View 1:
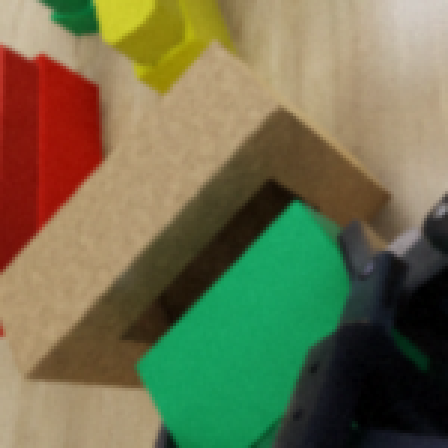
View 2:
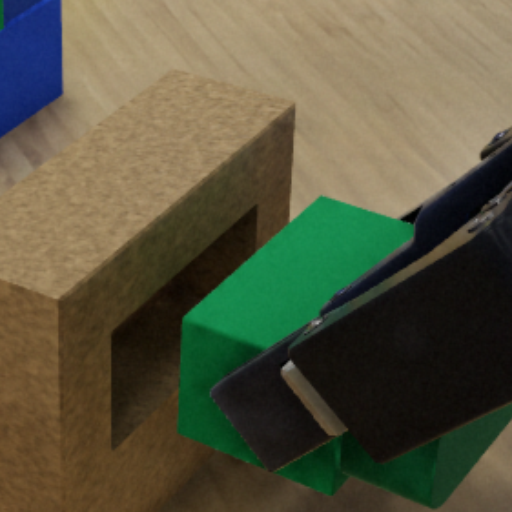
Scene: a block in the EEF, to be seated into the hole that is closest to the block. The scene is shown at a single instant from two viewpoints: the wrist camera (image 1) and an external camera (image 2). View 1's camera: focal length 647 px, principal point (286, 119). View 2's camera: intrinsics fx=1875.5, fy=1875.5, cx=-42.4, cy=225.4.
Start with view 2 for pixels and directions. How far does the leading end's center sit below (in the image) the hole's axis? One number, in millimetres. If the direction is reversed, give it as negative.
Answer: -8
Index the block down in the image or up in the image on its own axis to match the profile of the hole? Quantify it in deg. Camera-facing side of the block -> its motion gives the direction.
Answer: 1° down
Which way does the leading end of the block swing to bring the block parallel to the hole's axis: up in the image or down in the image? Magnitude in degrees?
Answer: 1° down
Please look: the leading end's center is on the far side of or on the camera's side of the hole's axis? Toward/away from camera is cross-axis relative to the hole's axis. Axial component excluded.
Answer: Camera's side
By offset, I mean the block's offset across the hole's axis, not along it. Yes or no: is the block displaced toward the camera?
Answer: Yes
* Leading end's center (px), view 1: (244, 293)
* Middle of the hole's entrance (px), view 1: (224, 270)
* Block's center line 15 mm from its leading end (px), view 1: (272, 334)
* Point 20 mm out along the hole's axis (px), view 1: (258, 319)
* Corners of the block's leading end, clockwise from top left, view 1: (296, 198), (343, 228), (200, 374), (133, 366)
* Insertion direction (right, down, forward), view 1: [-0.55, -0.57, 0.61]
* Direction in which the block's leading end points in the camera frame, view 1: [-0.55, -0.58, 0.60]
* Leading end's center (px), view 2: (251, 310)
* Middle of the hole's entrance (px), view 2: (186, 323)
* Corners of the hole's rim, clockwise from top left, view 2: (111, 331), (257, 202), (252, 316), (111, 452)
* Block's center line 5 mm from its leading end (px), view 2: (270, 317)
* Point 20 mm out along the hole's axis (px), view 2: (263, 350)
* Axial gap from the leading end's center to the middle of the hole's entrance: 15 mm
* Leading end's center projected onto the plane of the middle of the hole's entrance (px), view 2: (195, 291)
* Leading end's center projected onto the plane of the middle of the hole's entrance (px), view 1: (219, 257)
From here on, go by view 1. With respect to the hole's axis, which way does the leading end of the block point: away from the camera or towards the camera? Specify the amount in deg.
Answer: 1° towards
